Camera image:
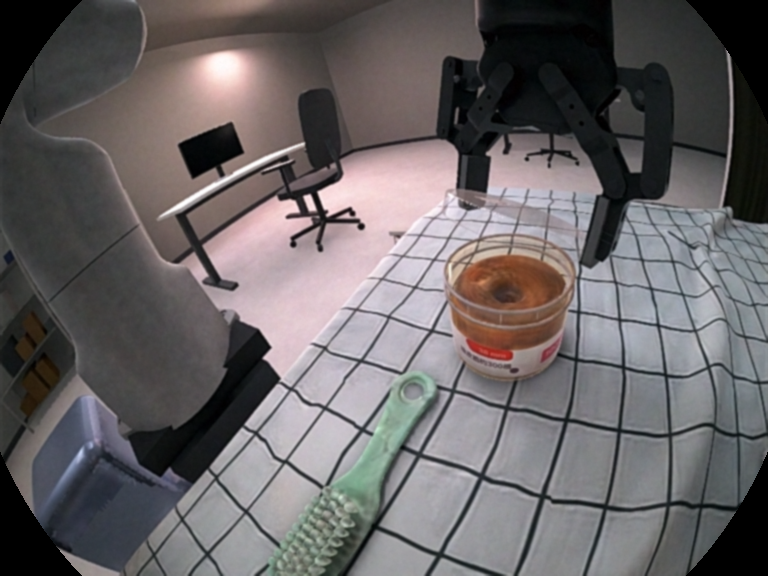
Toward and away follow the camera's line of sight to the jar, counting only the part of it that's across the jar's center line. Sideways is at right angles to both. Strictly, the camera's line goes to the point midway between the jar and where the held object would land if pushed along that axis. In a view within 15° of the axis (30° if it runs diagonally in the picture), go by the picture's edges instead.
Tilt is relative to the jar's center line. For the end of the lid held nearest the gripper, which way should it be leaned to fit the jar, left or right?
left
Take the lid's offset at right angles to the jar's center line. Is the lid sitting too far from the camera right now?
Yes
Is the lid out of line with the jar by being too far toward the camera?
No
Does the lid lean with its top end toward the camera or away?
away
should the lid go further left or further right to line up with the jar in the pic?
further left
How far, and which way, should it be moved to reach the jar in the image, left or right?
2.9 mm left
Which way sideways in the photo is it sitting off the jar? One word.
right
